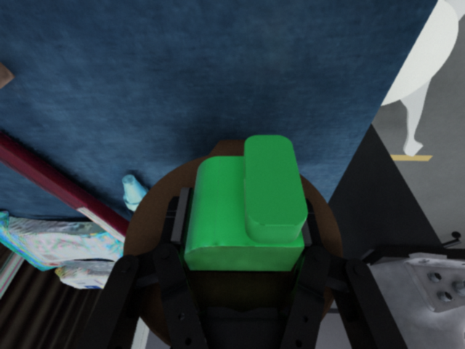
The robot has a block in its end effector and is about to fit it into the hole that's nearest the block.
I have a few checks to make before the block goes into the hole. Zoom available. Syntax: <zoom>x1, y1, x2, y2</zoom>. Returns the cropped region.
<zoom>130, 130, 330, 330</zoom>
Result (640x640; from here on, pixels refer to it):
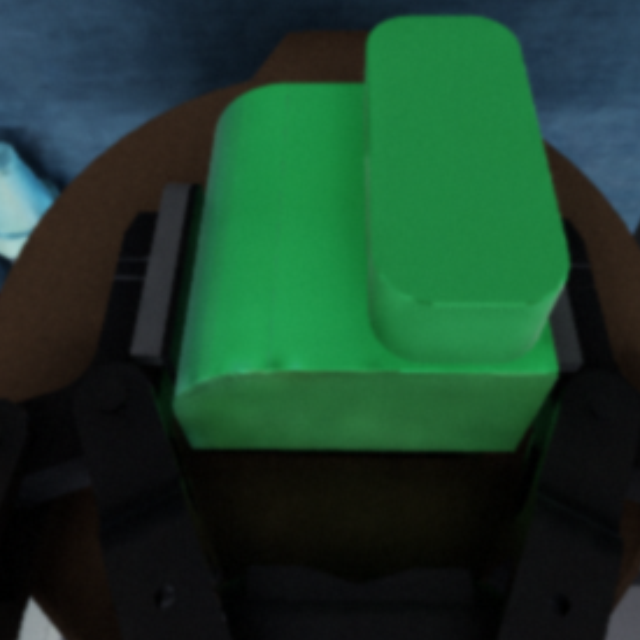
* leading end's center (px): (351, 303)
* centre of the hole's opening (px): (326, 307)
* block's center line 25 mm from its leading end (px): (352, 242)
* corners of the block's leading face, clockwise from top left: (226, 189), (476, 190), (515, 452), (191, 449)
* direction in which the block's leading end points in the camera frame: [0.02, 0.65, 0.76]
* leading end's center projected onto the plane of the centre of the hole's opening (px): (351, 308)
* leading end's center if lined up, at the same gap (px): (326, 303)
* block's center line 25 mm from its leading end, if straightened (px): (352, 243)

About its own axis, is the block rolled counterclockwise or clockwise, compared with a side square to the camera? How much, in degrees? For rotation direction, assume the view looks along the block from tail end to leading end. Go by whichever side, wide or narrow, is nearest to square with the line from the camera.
1° counterclockwise

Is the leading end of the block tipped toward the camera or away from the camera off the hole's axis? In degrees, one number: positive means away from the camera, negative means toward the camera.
-1

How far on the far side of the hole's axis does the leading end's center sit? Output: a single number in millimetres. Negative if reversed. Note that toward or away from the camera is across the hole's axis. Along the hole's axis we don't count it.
-0.2
